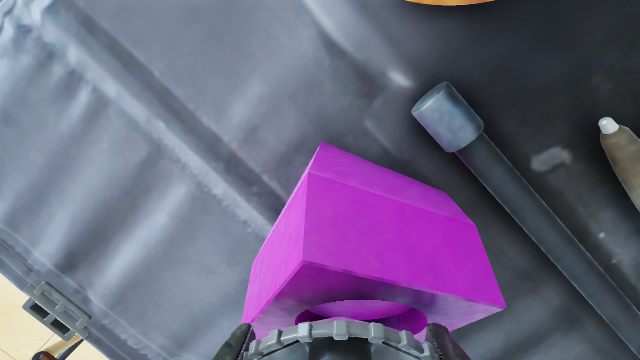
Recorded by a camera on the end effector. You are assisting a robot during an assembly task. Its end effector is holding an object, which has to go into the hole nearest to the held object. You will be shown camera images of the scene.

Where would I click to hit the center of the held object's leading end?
(339, 325)

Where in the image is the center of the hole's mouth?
(359, 325)

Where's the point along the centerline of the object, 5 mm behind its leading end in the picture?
(339, 342)

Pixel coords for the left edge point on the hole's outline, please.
(295, 325)

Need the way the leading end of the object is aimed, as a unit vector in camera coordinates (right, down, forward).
[0.03, -0.63, 0.78]

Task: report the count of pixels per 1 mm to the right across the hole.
3.0

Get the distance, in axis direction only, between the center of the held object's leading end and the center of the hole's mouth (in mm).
3.1 mm

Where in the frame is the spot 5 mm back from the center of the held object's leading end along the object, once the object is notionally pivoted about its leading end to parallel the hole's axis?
(339, 343)

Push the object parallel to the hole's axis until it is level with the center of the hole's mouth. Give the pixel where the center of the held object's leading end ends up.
(339, 315)

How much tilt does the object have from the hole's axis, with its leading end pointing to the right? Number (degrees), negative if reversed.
0

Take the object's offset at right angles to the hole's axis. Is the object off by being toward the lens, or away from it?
Toward the lens, 9.5 mm.

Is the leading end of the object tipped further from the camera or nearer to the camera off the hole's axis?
further

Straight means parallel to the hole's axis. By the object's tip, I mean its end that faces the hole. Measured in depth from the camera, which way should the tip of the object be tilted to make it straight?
Toward the camera
